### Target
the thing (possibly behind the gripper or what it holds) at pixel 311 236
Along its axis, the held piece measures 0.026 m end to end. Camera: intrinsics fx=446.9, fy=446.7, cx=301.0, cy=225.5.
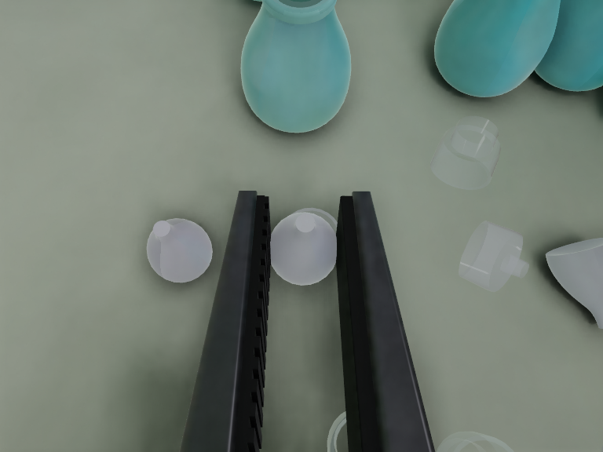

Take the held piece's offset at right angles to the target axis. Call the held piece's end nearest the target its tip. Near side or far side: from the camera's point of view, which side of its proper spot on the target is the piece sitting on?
Near side
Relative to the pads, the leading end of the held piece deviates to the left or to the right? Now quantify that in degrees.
0 degrees
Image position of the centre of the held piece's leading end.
(302, 252)
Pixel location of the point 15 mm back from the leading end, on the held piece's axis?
(304, 236)
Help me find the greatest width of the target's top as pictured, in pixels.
63
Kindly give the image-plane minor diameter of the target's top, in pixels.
59
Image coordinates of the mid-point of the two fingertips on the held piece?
(303, 226)
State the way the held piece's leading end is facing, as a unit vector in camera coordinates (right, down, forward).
[-0.02, 0.32, 0.95]
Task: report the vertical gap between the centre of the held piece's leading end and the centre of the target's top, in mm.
7
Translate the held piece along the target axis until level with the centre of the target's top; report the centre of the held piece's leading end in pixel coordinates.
(302, 258)
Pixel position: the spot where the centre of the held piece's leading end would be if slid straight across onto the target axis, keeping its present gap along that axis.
(312, 229)
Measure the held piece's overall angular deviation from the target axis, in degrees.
1
